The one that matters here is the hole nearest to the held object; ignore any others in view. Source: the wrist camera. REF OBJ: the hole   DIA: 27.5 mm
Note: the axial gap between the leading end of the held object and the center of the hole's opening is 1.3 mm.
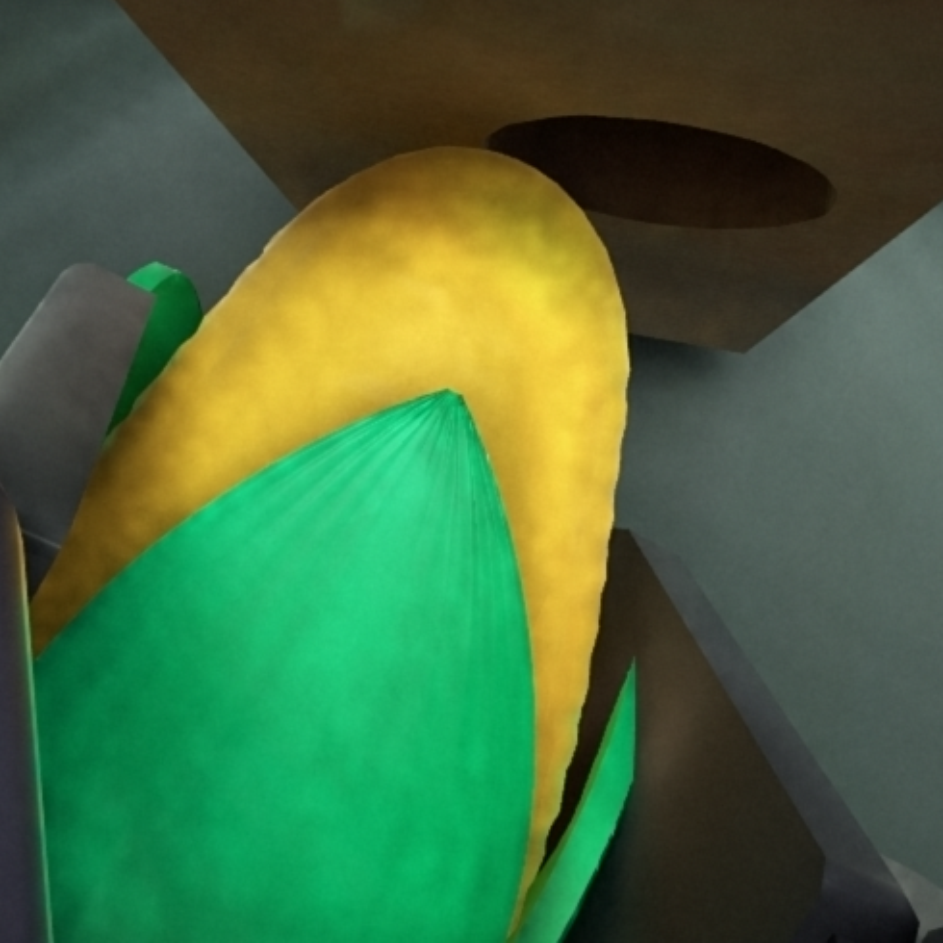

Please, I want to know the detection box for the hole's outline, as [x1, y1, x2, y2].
[481, 116, 836, 229]
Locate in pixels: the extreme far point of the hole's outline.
(635, 221)
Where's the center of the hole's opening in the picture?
(652, 179)
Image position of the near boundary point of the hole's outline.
(674, 122)
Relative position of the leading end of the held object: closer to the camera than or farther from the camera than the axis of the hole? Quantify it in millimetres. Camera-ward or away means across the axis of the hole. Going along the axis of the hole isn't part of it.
closer, 2.2 mm
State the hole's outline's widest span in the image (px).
358 px
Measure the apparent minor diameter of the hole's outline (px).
103 px
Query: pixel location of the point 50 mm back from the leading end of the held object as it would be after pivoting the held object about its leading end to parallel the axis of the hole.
(379, 871)
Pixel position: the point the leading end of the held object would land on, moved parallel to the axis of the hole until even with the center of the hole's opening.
(514, 148)
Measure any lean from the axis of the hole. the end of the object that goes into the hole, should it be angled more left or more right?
left
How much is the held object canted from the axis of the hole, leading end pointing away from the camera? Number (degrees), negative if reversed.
2.6
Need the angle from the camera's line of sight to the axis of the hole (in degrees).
73.5°
